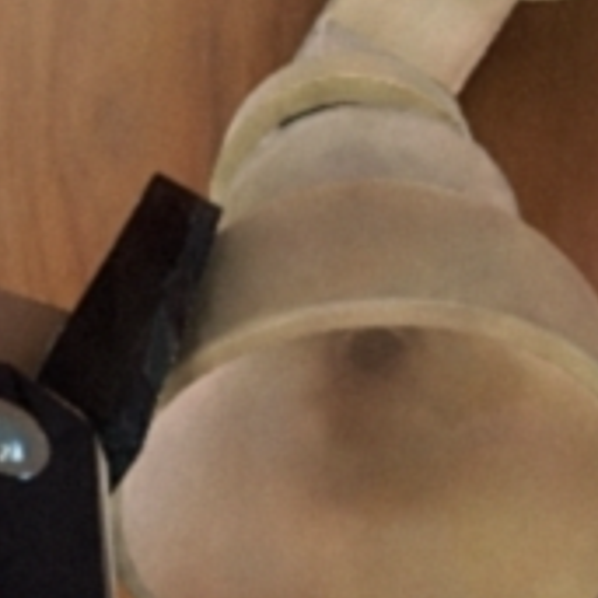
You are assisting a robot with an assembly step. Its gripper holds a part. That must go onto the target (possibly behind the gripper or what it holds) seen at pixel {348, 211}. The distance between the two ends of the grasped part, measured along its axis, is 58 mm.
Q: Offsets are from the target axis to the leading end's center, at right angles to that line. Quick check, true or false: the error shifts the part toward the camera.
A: False
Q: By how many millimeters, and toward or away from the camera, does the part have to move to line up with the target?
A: 2 mm toward the camera.
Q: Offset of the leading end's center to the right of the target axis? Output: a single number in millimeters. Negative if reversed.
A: +3
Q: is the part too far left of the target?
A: no
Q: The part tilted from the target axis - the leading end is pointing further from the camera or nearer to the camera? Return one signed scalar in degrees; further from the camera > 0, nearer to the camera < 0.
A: +1
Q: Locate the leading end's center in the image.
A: [368, 245]
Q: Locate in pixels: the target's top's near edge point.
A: [344, 74]
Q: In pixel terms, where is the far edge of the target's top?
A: [352, 332]
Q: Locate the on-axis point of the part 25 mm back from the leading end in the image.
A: [372, 340]
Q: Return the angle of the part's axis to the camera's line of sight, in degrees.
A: 25
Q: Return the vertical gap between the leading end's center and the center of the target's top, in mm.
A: 7
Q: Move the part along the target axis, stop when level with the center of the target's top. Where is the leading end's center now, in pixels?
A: [367, 223]
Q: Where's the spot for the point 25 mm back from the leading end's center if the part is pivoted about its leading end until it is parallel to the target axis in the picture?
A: [373, 342]
